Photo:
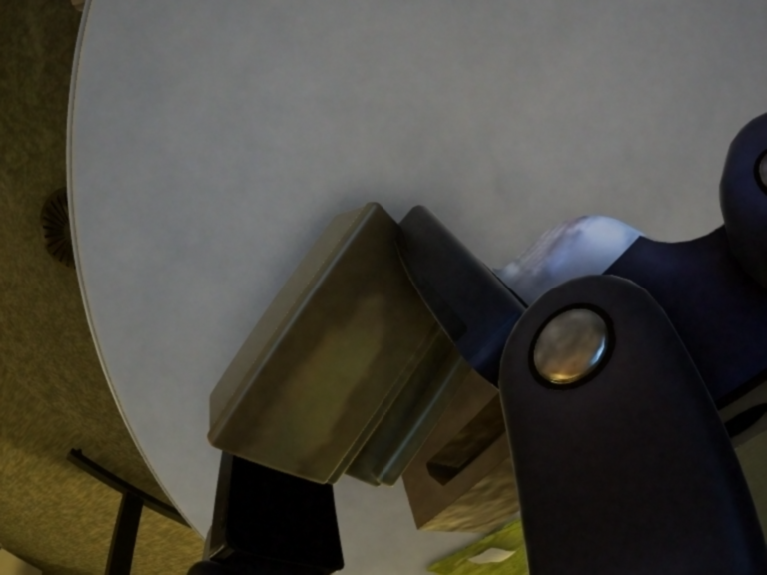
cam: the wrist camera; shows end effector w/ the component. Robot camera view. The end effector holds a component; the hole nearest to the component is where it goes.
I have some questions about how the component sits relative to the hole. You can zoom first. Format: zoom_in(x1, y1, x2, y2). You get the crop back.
zoom_in(100, 80, 560, 540)
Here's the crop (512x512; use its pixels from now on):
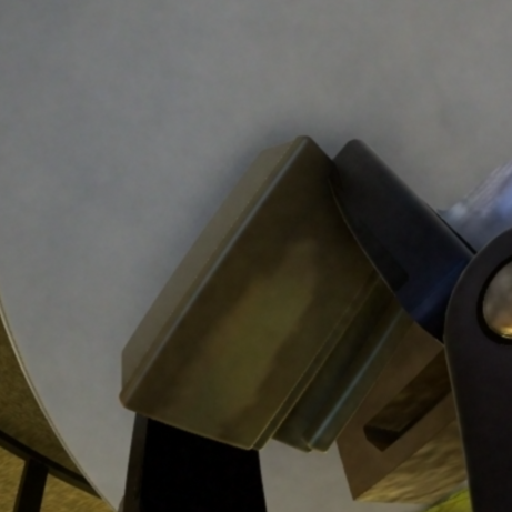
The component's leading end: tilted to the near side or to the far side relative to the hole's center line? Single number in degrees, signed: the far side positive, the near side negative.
1
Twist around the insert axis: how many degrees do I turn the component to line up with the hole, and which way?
26°, clockwise
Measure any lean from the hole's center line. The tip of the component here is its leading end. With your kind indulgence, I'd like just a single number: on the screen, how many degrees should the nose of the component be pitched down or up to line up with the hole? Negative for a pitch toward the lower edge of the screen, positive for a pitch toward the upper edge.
+10°
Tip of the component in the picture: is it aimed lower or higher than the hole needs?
lower
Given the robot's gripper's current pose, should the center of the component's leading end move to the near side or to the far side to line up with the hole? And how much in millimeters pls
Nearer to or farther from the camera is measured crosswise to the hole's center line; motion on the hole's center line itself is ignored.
near side, 0.2 mm
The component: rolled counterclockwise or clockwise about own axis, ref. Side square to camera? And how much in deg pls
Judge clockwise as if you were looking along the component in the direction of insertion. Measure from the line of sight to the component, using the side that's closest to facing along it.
clockwise, 2°
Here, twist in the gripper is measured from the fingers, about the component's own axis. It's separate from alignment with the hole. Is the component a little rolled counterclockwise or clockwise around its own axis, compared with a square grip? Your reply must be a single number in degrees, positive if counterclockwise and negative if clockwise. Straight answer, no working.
26
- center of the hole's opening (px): (429,386)
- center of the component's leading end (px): (370,369)
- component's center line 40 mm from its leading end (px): (201,259)
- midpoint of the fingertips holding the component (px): (278,280)
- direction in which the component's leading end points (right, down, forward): [0.72, 0.57, 0.39]
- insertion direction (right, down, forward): [0.80, 0.42, 0.42]
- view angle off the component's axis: 50°
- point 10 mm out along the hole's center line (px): (399,376)
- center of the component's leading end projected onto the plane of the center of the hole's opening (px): (428,387)
